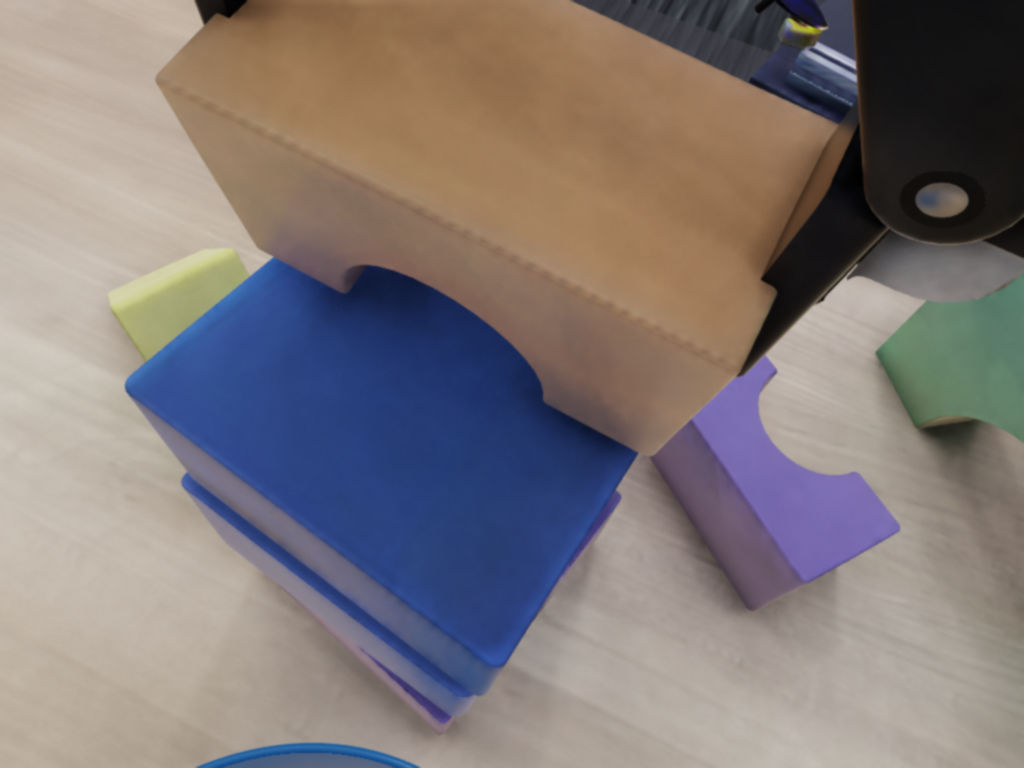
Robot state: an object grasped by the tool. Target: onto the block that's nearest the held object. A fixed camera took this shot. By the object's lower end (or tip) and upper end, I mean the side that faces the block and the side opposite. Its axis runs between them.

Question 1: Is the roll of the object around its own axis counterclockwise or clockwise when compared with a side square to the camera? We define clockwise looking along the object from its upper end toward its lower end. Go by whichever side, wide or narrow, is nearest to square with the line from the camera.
clockwise
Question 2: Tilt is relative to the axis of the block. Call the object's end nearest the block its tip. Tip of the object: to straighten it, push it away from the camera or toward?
Toward
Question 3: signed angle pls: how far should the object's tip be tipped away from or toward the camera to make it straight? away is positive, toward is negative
-11°
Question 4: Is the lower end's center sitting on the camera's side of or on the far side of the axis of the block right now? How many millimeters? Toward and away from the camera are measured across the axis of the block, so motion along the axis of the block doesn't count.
12 mm to the far side
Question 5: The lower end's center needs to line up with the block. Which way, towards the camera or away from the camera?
towards
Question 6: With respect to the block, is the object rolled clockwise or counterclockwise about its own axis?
counterclockwise
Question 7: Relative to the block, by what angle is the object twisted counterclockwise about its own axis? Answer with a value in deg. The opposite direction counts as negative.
5
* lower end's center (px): (499, 263)
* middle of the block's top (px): (440, 355)
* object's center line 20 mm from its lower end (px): (502, 193)
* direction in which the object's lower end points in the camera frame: [-0.04, 0.34, 0.94]
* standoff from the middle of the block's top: 13 mm
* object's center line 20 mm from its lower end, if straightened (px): (512, 174)
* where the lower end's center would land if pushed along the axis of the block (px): (493, 306)
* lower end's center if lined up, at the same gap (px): (441, 313)
